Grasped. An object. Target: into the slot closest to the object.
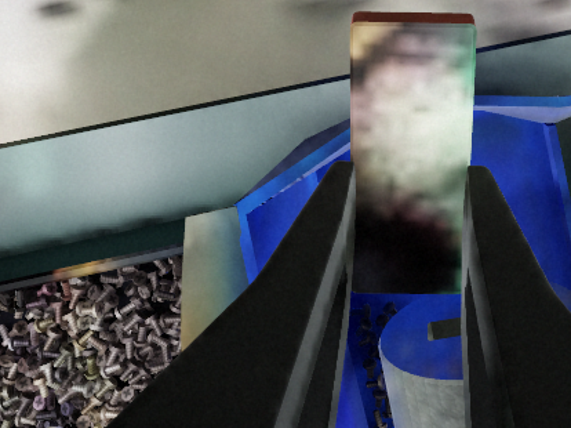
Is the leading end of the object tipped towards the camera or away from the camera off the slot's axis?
away
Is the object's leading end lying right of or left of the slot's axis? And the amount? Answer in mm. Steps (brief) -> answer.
Leading end at [407, 284], slot at [481, 322]
Gap along the axis ≈ 13.1 mm
Pushed straight in, it lands at [421, 357]
Its miss has a component of 65.3 px left
Scale that way ≈ 5.73 px/mm
Offset = 65.3 / 5.73 = 11.4 mm
Answer: 11.4 mm left
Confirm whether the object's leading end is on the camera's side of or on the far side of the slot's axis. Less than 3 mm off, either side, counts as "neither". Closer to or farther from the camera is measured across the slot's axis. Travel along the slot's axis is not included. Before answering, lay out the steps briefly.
Leading end at [407, 284], slot at [481, 322]
Gap along the axis ≈ 13.1 mm
Pushed straight in, it lands at [421, 357]
Its miss has a component of 22.7 px towards the camera
Scale that way ≈ 2.76 px/mm
Offset = 22.7 / 2.76 = 8.2 mm
Answer: camera's side
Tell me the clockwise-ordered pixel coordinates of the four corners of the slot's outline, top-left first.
[427, 322], [533, 304], [538, 322], [427, 341]
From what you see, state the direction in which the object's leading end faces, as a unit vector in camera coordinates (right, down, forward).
[-0.02, 0.95, 0.33]
